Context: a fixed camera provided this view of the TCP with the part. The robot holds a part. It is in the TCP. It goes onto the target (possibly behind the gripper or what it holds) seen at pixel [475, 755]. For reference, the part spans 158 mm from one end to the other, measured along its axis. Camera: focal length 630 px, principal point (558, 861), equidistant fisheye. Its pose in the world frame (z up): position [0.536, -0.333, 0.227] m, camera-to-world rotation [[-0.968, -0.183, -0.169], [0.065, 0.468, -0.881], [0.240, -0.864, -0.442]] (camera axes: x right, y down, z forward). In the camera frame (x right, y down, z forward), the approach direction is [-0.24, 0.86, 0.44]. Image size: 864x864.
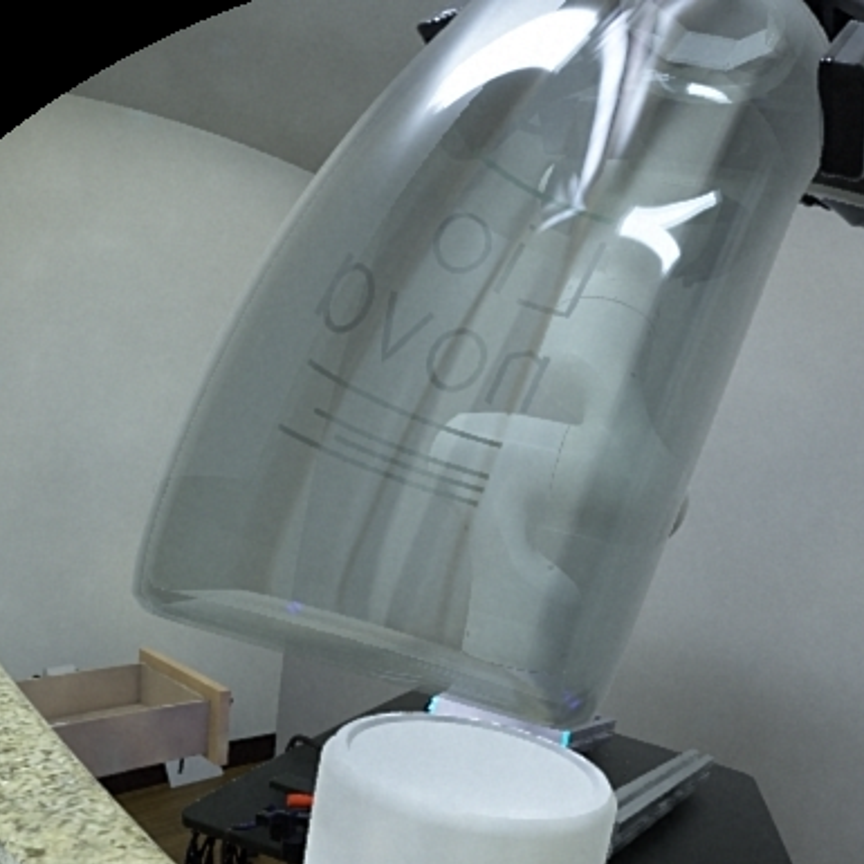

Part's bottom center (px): (359, 661)
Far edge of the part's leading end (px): (372, 659)
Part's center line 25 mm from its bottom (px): (432, 461)
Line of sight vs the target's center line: 71.5°
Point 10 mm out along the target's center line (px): (493, 669)
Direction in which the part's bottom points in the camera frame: [-0.33, 0.91, 0.24]
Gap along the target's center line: 7 mm
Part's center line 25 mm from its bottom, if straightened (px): (402, 445)
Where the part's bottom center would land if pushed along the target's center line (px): (350, 722)

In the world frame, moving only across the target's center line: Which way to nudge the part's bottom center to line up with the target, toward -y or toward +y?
+y

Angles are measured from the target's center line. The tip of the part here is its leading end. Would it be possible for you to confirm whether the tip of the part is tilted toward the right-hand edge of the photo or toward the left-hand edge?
It is tilted toward the left-hand edge.

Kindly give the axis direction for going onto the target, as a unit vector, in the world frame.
[0.00, 0.00, -1.00]

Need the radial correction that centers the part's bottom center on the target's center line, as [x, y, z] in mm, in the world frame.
[-15.3, 3.2, 0.0]

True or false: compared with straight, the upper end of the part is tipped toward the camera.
False

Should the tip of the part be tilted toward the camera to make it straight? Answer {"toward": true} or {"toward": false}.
{"toward": false}

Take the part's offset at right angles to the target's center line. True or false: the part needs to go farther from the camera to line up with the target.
False

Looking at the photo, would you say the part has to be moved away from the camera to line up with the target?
No

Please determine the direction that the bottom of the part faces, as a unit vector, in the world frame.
[0.12, 0.20, -0.97]

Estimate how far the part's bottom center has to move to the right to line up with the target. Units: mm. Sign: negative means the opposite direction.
15

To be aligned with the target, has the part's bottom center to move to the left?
No
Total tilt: 13.1°
